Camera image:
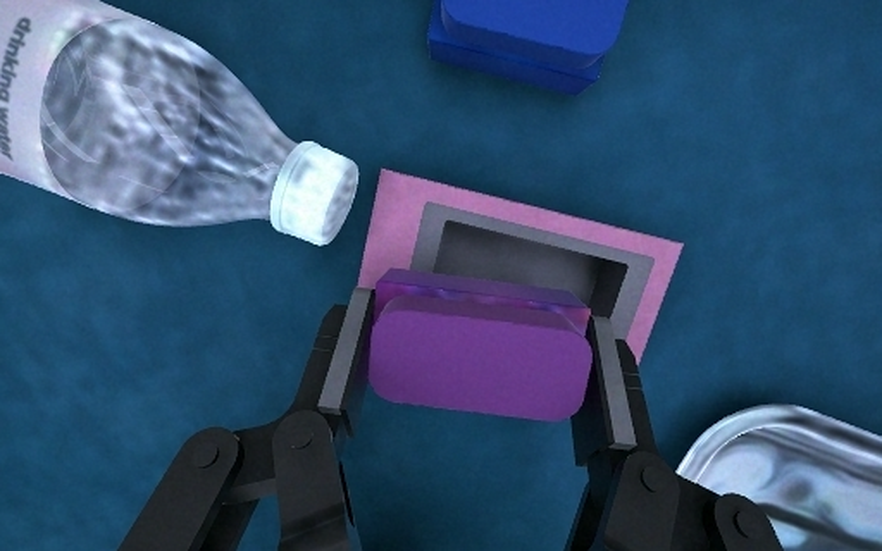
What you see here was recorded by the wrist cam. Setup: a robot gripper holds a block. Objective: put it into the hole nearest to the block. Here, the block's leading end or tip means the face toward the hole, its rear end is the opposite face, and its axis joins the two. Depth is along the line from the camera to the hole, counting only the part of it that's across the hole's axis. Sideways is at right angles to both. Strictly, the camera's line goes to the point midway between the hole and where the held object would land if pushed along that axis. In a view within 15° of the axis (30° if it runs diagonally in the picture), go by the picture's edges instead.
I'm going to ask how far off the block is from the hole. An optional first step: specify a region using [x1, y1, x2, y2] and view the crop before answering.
[210, 11, 750, 551]
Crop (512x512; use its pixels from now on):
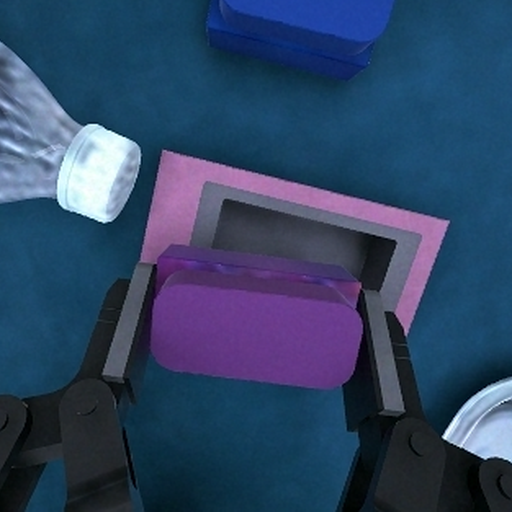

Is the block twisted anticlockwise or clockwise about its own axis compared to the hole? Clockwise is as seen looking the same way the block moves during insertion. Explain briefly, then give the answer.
Across its leading end, its midline runs from [165, 283] to [334, 305]
Matched to the hole, that would run from [166, 275] to [332, 314]
So it's rolled about 6° anticlockwise
Answer: anticlockwise

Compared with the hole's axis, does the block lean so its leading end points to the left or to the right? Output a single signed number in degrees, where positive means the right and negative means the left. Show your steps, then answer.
Leading end at [249, 294]
30 mm back along its center line: [256, 329]
If it were straight, that would be at [257, 329]
The difference has a component of 1.3 px to the left
At about 3.52 px/mm, that's 1.3 / 3.52 = 0.4 mm
Its rear end leans asin(0.4 / 30) = 1° that way, so its leading end points to the right
Answer: 1
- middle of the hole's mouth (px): [297, 265]
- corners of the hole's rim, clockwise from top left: [223, 197], [398, 240], [367, 328], [201, 289]
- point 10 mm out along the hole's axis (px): [303, 272]
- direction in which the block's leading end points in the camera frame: [0.02, -0.21, 0.98]
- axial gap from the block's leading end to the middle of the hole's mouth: 10.4 mm
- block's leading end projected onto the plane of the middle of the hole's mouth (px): [248, 286]
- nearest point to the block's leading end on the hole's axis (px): [303, 272]
